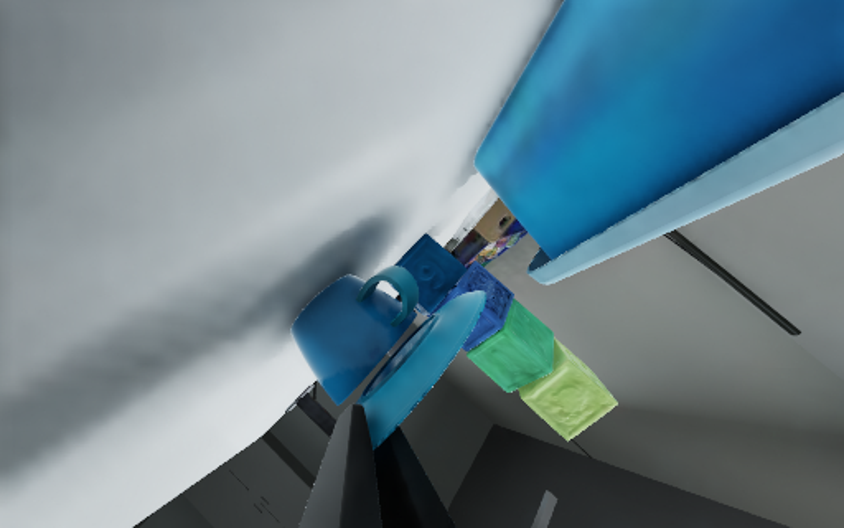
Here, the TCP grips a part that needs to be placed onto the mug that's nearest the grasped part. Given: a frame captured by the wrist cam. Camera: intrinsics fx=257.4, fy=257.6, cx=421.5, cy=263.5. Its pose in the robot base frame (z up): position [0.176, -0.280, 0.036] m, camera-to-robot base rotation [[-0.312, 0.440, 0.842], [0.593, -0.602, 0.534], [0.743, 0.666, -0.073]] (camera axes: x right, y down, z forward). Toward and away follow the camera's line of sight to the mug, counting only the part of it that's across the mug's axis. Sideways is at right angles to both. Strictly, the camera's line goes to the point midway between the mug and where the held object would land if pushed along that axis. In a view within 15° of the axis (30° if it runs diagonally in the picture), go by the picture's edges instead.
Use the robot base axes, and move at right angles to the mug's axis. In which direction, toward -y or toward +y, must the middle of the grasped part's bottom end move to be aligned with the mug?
-y
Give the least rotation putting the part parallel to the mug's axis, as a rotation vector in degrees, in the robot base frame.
[-1, 0, 0]
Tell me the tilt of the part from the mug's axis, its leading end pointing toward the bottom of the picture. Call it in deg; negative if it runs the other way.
-1
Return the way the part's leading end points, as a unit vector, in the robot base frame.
[-0.01, 0.02, -1.00]
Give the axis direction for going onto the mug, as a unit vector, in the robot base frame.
[0.00, 0.00, -1.00]
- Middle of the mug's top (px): x=380, y=356
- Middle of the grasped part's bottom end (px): x=399, y=352
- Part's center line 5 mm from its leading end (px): x=407, y=359
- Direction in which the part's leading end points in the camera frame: [-0.73, -0.68, 0.08]
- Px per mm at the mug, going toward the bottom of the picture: 2.0
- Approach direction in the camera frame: [-0.74, -0.67, 0.07]
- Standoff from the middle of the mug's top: 5.2 mm
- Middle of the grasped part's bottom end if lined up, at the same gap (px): x=387, y=363
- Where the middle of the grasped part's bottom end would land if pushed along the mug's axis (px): x=391, y=345
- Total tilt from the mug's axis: 1 degree
